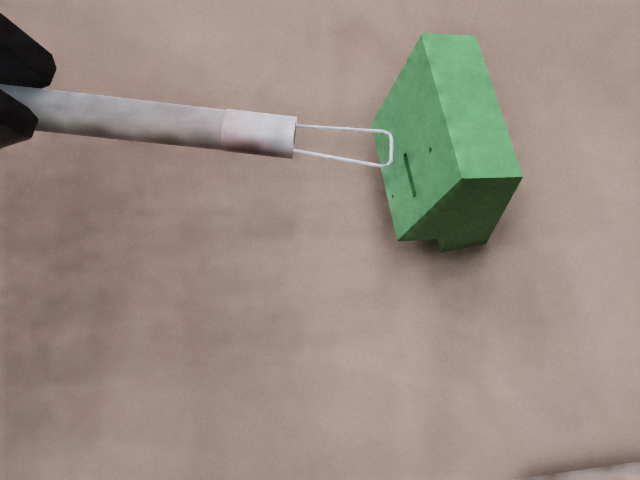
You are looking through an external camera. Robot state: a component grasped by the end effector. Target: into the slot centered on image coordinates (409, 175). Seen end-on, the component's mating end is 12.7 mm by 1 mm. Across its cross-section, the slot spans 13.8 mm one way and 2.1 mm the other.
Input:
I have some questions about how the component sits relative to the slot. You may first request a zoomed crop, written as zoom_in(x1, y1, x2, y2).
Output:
zoom_in(270, 60, 460, 250)
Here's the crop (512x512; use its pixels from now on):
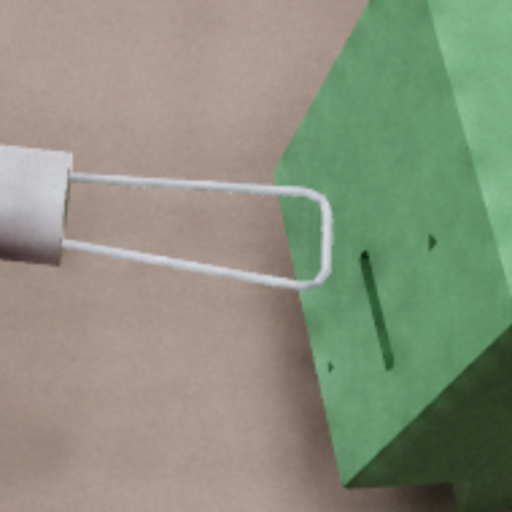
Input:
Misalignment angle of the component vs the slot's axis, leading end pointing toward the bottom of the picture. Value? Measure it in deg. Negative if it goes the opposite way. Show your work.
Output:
Leading end at (331, 241)
30 mm back along its center line: (52, 211)
If it were straight, that would be at (57, 244)
The difference has a component of 36.9 px toward the top of the picture
At about 9.85 px/mm, that's 36.9 / 9.85 = 3.7 mm
Its back end leans asin(3.7 / 30) = 7° that way, so its leading end points toward the bottom of the picture
Answer: 7
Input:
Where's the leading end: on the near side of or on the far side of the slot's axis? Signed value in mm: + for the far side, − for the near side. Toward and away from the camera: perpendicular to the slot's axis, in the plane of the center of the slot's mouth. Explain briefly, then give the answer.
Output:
Leading end at (331, 241), slot at (376, 310)
Gap along the axis ≈ 2.0 mm
Pushed straight in, it lands at (349, 241)
Its miss has a component of 27.8 px to the far side
Scale that way ≈ 4.21 px/mm
Offset = 27.8 / 4.21 = 6.6 mm
Answer: 6.6
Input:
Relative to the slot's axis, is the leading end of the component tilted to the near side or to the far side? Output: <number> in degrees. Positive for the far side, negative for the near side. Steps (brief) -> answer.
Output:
If it were straight, the component would be seen about 65° from end-on
It's seen about 81° from end-on
Its back end leans 81 - 65 = 16° to the far side, so its leading end points to the near side
Answer: -16
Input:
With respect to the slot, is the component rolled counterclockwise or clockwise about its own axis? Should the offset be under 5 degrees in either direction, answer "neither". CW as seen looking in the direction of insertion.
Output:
neither
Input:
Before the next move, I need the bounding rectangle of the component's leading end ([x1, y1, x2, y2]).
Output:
[329, 194, 334, 289]
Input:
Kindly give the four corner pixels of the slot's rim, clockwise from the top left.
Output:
(366, 246), (395, 365), (386, 374), (358, 257)
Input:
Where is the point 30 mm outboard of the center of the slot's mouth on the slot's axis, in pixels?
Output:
(95, 317)
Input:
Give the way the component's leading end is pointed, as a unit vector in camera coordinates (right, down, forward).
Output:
[0.99, 0.10, 0.03]
